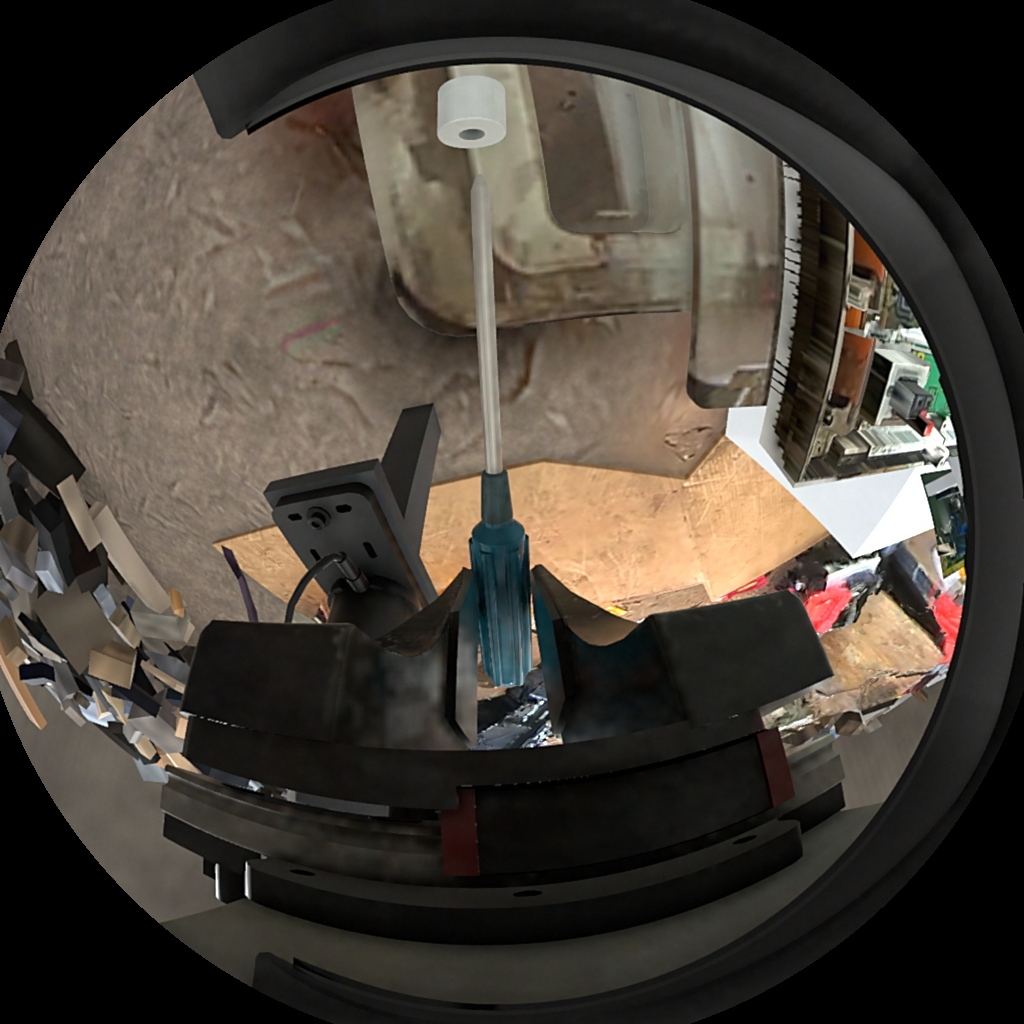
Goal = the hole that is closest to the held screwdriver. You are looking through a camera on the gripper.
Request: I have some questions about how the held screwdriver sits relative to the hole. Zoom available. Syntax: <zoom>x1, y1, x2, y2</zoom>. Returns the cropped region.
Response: <zoom>390, 110, 560, 280</zoom>
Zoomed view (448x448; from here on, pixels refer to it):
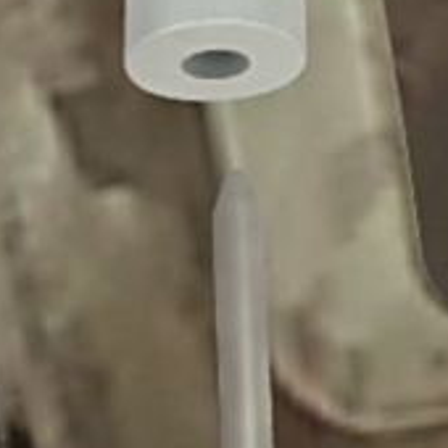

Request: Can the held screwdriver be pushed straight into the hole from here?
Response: Not yet. Shift the held screwdriver 0.19 cm left and 0.86 cm to the near side. Then guide it straight in.

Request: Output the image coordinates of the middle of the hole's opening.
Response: (215,64)

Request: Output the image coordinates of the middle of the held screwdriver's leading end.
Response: (235,168)

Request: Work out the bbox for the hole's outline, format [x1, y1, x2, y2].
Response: [180, 49, 251, 79]

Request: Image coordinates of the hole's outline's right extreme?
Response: (251,63)

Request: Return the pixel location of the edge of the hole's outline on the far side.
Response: (216,79)

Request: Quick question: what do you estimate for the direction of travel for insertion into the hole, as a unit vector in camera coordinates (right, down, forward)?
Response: [-0.03, -0.89, -0.46]

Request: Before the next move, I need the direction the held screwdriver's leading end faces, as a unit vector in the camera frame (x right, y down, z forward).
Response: [-0.04, -0.89, -0.46]

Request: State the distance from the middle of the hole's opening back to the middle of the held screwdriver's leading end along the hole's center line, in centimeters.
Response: 1.01

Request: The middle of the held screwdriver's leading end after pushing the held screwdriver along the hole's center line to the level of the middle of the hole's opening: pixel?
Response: (234,97)
